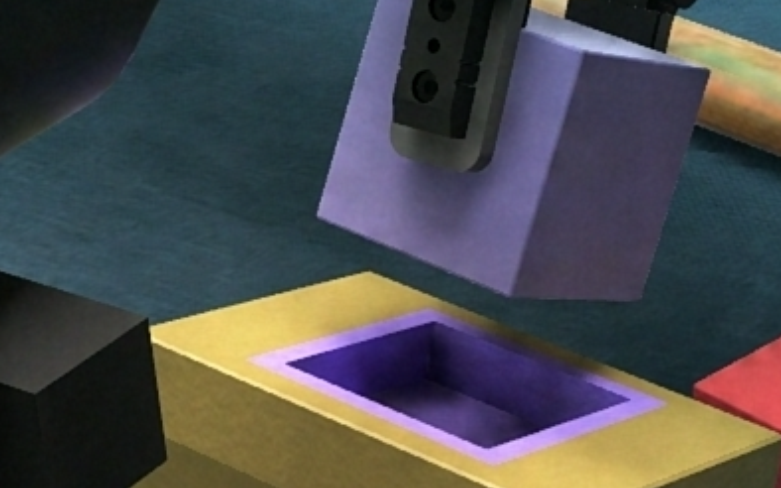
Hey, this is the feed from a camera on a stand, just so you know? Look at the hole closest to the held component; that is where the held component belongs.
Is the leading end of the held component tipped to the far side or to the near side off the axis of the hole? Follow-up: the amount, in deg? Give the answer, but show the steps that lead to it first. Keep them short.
If it were straight, the held component would be seen about 73° from end-on
It's seen about 81° from end-on
Its back end leans 81 - 73 = 8° to the far side, so its leading end points to the near side
So: Near side, 8°
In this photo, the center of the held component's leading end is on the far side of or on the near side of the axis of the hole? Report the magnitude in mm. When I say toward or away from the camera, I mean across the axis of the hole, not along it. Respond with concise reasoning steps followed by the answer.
Leading end at [479, 260], hole at [459, 381]
Gap along the axis ≈ 20.1 mm
Pushed straight in, it lands at [463, 351]
Its miss has a component of 30.2 px to the far side
Scale that way ≈ 1.62 px/mm
Offset = 30.2 / 1.62 = 18.6 mm
So: Far side, 18.6 mm
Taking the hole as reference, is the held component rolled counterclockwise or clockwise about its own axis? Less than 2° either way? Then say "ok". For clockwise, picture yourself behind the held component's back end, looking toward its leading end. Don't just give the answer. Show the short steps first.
Across its leading end, its midline runs from [385, 221] to [577, 300]
Matched to the hole, that would run from [384, 221] to [578, 300]
So it's rolled about 1° clockwise
So: ok
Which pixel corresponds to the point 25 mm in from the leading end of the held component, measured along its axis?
[514, 143]
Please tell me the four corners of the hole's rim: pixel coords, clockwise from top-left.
[283, 363], [434, 320], [632, 399], [486, 449]
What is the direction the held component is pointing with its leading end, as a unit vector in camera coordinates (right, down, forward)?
[-0.27, 0.94, 0.20]
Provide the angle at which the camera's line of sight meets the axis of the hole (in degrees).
70°
